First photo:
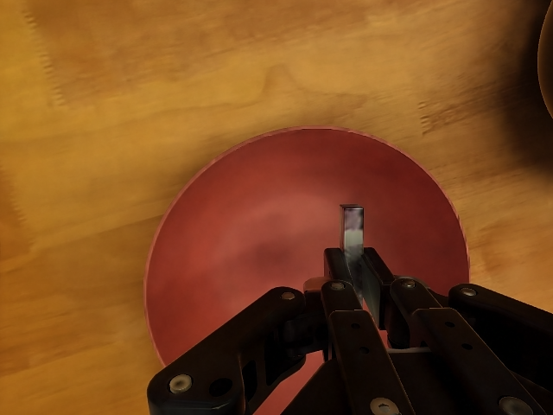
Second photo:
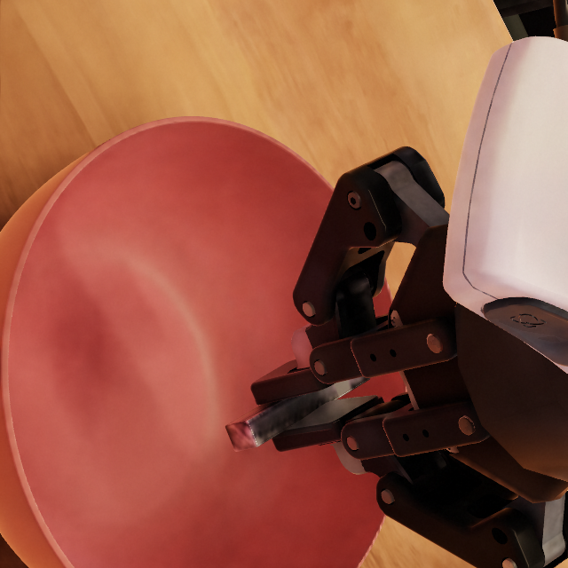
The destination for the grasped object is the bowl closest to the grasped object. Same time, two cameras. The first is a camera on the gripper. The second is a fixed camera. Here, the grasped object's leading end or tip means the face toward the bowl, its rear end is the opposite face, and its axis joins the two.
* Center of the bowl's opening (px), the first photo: (314, 296)
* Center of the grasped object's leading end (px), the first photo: (348, 260)
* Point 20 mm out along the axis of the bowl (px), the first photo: (323, 314)
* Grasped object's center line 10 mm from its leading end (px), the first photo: (353, 267)
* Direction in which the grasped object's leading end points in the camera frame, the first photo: [-0.02, -0.15, 0.99]
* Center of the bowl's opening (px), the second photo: (224, 380)
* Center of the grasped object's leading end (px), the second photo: (287, 404)
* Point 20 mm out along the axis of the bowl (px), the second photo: (266, 375)
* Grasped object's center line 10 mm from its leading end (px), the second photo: (308, 400)
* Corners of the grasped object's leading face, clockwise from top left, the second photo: (223, 426), (337, 359), (347, 384), (234, 452)
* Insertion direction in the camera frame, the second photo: [-0.68, 0.11, 0.72]
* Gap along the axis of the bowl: 3 mm
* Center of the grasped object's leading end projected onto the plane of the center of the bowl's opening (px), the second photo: (280, 405)
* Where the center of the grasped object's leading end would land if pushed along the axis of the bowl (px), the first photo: (346, 258)
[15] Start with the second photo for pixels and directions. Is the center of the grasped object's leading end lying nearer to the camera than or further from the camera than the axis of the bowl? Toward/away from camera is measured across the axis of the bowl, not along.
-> Further
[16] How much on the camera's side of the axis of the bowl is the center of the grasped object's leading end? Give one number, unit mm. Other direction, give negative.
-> -23
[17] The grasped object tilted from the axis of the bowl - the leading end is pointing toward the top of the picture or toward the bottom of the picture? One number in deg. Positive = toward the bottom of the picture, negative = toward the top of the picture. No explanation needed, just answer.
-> 4
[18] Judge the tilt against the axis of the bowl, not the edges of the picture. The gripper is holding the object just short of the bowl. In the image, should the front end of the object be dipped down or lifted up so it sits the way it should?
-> up
